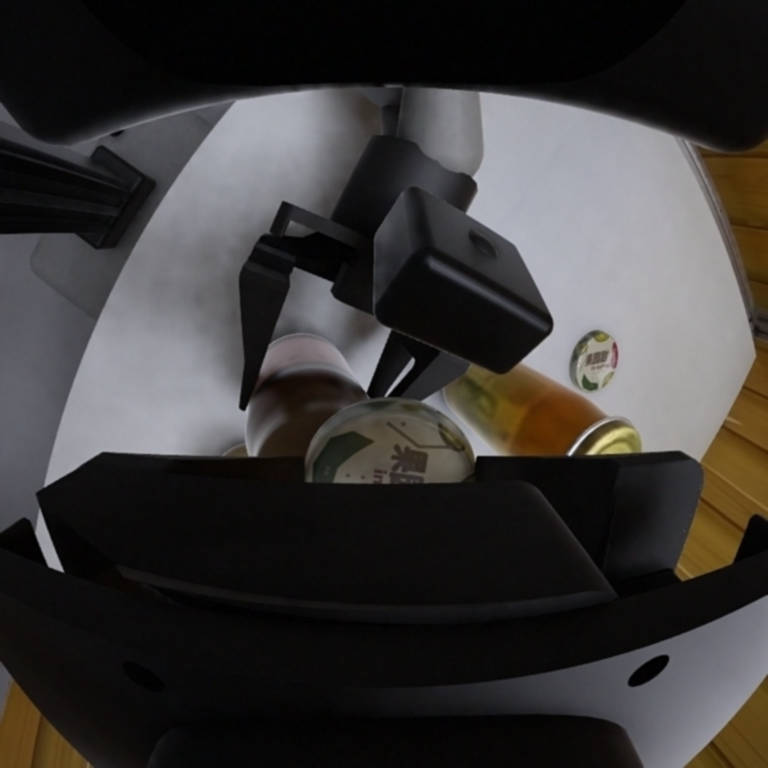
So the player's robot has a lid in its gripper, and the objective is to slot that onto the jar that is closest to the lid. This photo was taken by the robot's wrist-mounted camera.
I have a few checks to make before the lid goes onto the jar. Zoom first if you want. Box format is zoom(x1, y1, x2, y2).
zoom(260, 280, 590, 610)
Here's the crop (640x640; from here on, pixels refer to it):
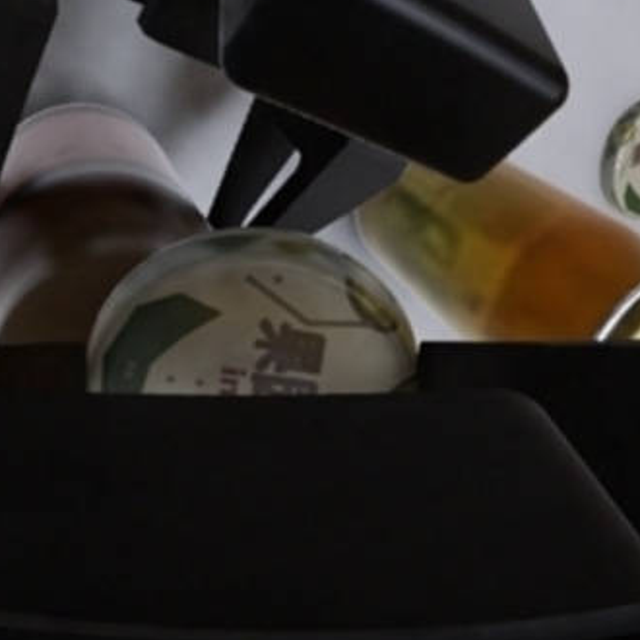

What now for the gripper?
Swing the lid's rear end 15 deg to the right and 9 deg further from the camera, pivoting on its leading end. Shift the lid 22.7 mm to the left and 3.9 mm further from the camera. Then guide it straight on.
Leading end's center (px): [252, 382]
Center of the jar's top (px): [123, 387]
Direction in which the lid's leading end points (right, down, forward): [0.01, -0.29, 0.96]
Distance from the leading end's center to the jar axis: 23.0 mm
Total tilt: 17 deg
